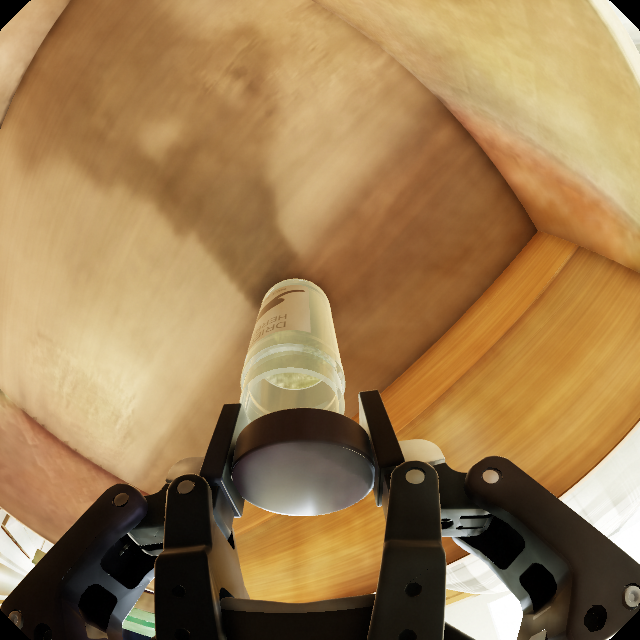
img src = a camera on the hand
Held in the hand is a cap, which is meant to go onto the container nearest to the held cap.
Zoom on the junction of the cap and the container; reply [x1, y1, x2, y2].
[220, 320, 420, 520]
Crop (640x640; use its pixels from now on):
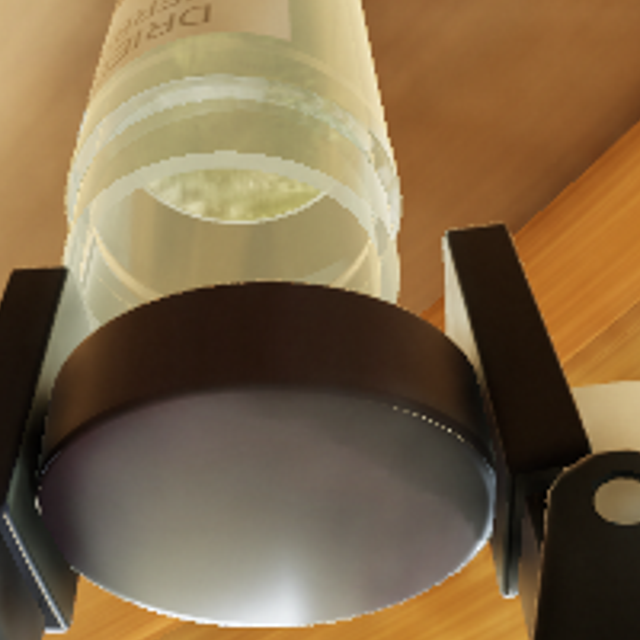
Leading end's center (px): (267, 433)
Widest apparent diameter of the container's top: 337 px
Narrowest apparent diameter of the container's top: 238 px

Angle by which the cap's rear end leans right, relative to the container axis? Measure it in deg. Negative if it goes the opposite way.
0
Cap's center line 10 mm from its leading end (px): (269, 514)
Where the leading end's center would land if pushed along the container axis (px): (264, 306)

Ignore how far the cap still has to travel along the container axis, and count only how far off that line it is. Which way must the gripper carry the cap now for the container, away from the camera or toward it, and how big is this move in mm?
Toward the camera, 2.9 mm.

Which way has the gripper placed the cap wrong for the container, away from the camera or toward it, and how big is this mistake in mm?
Away from the camera, 2.9 mm.
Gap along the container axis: 18.6 mm
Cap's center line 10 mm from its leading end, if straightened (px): (270, 514)
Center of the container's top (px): (231, 288)
